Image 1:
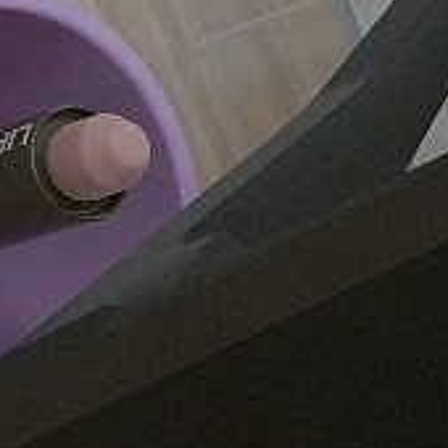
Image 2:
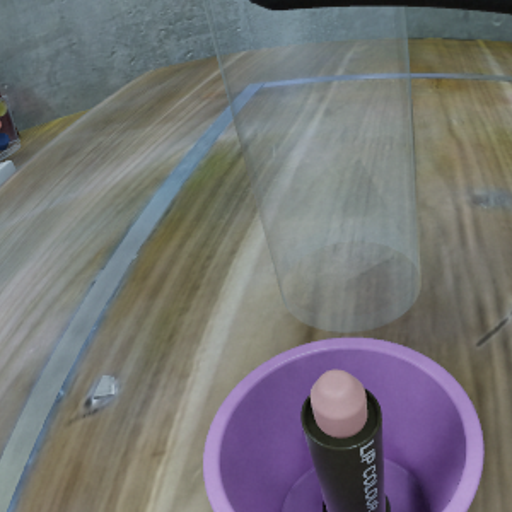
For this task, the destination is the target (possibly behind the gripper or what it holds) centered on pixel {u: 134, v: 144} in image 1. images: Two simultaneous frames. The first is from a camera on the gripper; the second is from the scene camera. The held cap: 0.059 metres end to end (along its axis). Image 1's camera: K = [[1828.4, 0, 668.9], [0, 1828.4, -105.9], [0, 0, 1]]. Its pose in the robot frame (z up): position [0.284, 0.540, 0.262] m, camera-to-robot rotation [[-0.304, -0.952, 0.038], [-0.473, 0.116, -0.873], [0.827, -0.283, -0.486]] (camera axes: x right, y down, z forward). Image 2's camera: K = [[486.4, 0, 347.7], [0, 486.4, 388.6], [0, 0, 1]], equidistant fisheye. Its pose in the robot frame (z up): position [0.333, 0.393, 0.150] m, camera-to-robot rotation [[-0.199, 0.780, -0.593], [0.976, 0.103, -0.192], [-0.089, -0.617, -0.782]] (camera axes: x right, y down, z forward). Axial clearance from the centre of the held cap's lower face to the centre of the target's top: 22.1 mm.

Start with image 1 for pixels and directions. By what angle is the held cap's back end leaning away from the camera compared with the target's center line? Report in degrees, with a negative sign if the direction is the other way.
2.3
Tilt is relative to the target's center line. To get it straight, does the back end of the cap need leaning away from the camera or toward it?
Toward the camera
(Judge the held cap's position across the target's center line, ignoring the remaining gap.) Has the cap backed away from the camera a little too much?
No
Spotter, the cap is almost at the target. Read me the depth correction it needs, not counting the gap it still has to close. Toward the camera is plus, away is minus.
-4.5 mm
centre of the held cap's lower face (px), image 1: (235, 115)
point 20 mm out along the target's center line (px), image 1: (247, 108)
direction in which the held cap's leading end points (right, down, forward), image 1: [-0.84, 0.30, 0.45]
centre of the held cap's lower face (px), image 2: (350, 281)
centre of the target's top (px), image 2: (335, 381)
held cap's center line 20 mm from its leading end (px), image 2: (327, 149)
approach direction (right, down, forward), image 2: [0.09, 0.62, 0.78]
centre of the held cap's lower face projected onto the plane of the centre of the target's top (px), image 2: (361, 382)
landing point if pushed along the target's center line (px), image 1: (108, 155)
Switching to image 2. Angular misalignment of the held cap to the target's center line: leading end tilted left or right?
right
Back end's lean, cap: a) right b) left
b
